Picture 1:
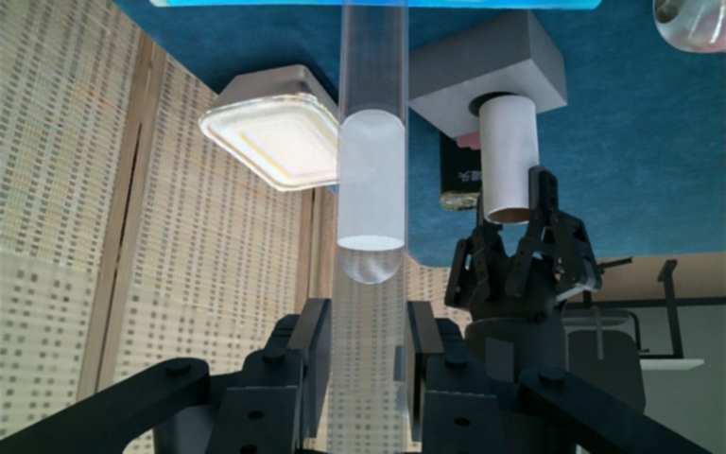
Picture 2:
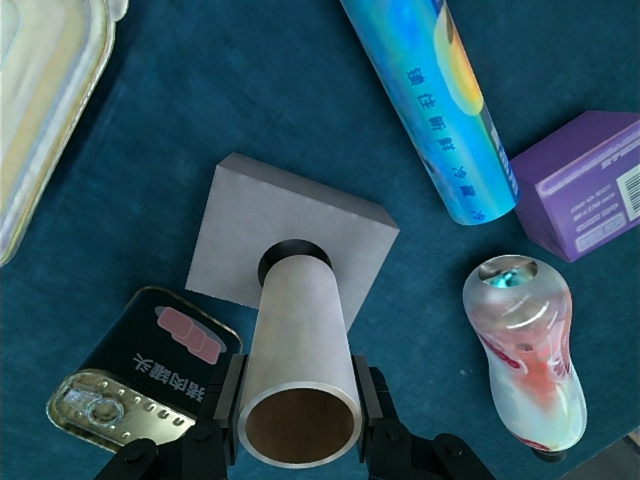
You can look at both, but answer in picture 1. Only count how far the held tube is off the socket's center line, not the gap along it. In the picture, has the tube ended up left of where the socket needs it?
No
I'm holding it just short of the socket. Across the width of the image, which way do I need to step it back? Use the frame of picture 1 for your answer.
To the left.
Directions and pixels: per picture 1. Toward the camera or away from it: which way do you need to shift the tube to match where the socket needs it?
Toward
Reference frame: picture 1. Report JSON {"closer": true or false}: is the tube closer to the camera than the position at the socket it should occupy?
{"closer": false}
